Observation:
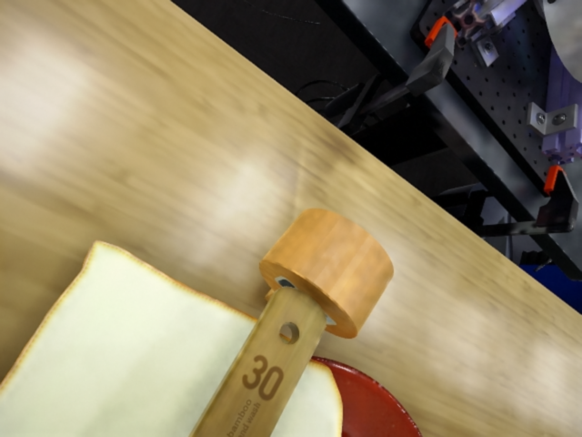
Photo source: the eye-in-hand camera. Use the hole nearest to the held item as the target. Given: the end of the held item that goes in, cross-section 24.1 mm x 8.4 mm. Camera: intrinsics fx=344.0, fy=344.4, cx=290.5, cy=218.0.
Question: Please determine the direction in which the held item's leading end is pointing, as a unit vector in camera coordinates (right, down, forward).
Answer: [0.50, -0.72, 0.48]
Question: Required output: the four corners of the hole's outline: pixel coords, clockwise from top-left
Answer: [276, 281], [285, 278], [334, 322], [321, 321]
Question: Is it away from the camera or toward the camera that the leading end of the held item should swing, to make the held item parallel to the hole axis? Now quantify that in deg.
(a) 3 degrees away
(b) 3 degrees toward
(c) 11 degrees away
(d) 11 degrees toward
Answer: b
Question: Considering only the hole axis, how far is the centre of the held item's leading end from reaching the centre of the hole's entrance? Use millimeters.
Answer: 2.2 mm
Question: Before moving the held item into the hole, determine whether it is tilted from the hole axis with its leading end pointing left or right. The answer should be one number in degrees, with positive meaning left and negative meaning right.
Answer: 6
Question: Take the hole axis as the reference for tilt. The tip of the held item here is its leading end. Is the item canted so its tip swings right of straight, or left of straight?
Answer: Left
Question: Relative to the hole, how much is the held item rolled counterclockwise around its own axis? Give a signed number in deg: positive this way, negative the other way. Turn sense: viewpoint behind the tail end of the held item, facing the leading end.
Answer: 4
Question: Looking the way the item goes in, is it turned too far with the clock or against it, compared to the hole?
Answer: Against it
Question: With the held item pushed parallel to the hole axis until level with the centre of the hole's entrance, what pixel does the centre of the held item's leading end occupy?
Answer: [309, 292]
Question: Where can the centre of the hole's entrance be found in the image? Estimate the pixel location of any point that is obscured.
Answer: [304, 301]
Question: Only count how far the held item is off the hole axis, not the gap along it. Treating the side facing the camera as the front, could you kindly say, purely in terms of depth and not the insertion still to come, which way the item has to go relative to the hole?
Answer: Toward the back
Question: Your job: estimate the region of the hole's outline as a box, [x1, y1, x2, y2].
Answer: [276, 278, 334, 322]
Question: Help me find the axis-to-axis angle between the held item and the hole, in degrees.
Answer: 7 degrees
